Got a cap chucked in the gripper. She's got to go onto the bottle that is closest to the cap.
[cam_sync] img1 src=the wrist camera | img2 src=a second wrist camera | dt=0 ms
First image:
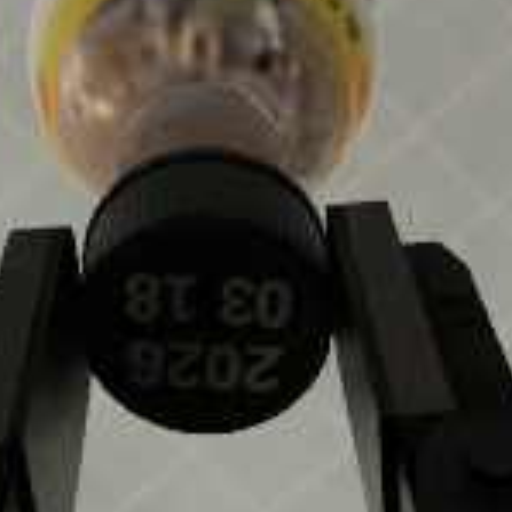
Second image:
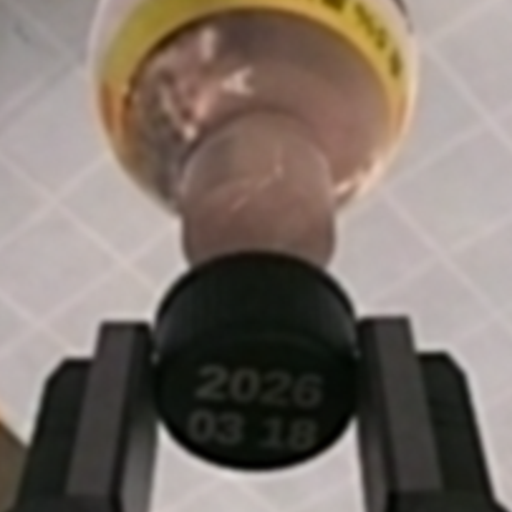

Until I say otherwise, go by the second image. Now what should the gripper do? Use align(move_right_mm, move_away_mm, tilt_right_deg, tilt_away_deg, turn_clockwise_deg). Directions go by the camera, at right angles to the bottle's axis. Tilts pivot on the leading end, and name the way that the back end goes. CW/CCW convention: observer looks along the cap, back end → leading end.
align(0.7, -3.2, 0, 1, 0)
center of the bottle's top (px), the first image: (202, 208)
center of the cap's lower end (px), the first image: (205, 255)
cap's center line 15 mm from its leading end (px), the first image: (206, 325)
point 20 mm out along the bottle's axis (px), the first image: (202, 284)
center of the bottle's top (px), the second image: (258, 241)
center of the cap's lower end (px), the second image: (255, 331)
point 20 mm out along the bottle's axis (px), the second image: (260, 321)
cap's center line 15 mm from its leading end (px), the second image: (256, 399)
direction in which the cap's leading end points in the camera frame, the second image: [0.06, -0.60, 0.80]
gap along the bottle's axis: 18.5 mm
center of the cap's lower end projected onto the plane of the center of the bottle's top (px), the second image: (254, 257)
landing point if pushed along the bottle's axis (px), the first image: (205, 188)
